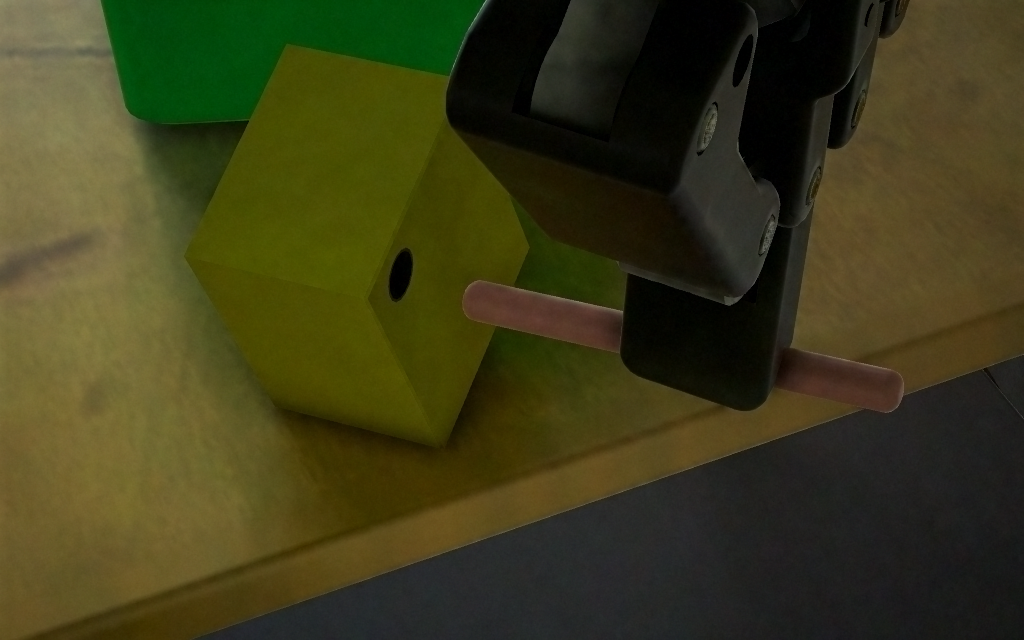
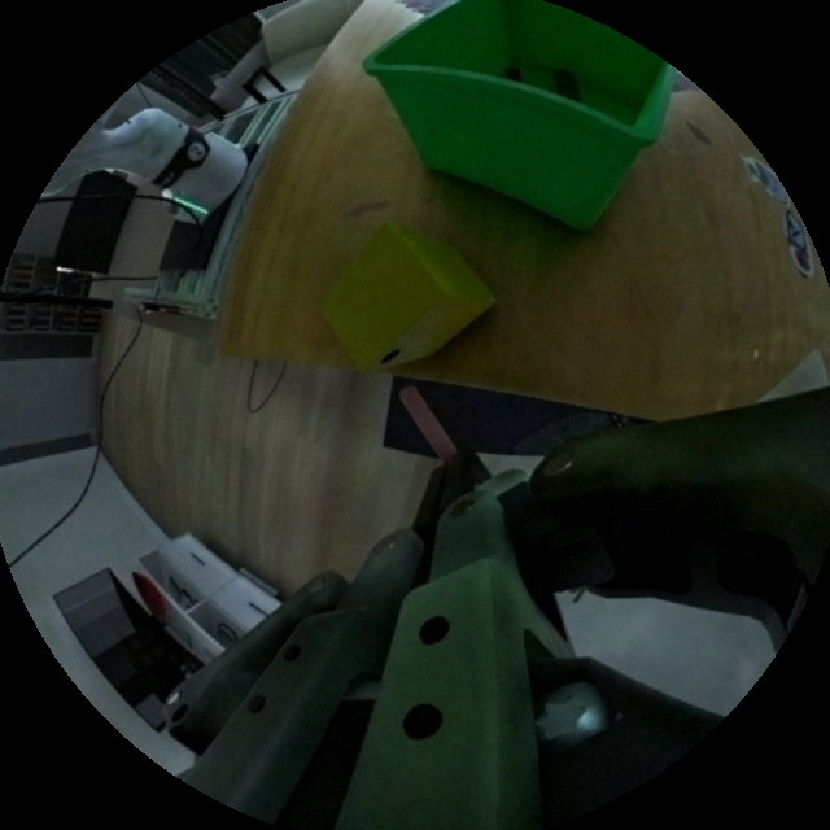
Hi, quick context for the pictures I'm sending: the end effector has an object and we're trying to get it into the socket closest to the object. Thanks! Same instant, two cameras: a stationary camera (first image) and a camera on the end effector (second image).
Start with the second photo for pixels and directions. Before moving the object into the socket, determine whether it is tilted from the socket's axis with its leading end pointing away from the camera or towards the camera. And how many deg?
Away, 1 deg
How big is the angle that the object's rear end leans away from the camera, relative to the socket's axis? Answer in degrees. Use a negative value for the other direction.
-1
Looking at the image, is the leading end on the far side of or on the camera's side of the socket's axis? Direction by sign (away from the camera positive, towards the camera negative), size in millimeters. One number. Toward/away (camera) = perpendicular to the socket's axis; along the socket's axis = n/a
0
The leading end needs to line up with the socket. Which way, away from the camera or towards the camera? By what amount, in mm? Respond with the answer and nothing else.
0 mm
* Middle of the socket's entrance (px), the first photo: (400, 275)
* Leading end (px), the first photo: (466, 298)
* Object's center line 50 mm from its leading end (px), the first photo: (792, 369)
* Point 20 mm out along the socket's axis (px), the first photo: (524, 303)
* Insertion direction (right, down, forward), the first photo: [-0.91, -0.21, 0.35]
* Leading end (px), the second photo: (405, 388)
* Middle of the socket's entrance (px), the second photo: (390, 356)
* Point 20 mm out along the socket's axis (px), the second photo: (424, 406)
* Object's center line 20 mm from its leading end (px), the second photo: (439, 440)
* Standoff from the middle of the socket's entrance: 12 mm
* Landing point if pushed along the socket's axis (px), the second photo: (385, 360)
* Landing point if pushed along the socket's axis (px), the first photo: (394, 281)
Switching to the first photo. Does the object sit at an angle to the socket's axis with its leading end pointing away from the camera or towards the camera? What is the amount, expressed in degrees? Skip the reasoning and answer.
Away, 1 deg
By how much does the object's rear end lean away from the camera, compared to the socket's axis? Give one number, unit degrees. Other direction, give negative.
-1
